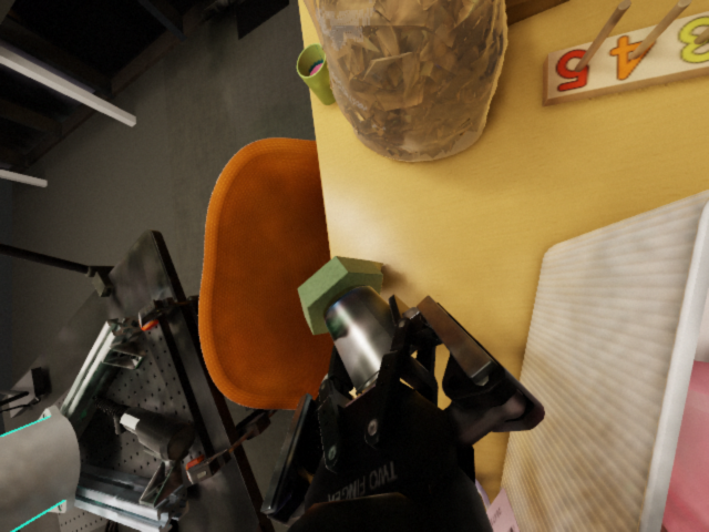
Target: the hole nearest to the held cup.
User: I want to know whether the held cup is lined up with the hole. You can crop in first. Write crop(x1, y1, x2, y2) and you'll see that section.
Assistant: crop(290, 260, 420, 390)
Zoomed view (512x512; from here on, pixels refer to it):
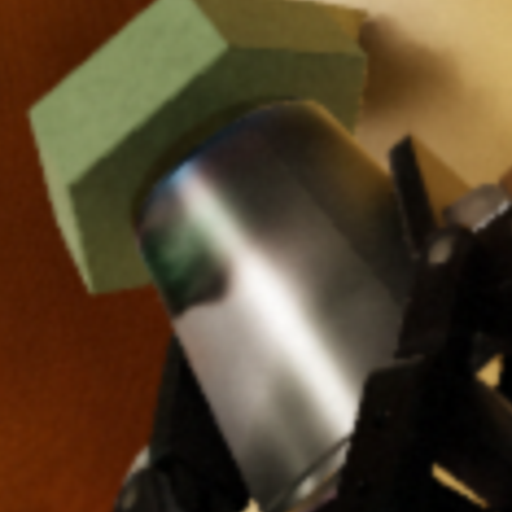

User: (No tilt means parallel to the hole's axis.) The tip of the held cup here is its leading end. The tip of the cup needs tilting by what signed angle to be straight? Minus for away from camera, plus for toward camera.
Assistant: -10°

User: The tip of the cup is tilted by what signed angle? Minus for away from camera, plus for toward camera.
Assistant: +10°

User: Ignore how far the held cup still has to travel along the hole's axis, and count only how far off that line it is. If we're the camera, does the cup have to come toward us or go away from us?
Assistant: away from us

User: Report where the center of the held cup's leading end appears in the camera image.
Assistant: [230, 174]

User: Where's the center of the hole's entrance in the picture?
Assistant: [230, 177]

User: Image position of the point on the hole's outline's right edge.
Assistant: [318, 115]

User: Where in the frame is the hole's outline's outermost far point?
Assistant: [259, 219]

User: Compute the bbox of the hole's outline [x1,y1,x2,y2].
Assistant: [130, 94, 320, 252]

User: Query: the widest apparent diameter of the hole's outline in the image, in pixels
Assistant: 219 px

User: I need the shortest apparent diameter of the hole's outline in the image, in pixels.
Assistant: 114 px

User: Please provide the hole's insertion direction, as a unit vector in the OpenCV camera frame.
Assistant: [-0.50, -0.60, 0.63]

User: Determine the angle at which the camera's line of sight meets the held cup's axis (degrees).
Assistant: 69°

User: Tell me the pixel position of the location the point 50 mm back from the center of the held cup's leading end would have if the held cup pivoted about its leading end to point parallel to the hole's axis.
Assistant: [354, 355]

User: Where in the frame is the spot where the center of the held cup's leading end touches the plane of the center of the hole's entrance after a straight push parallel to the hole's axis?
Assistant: [209, 142]
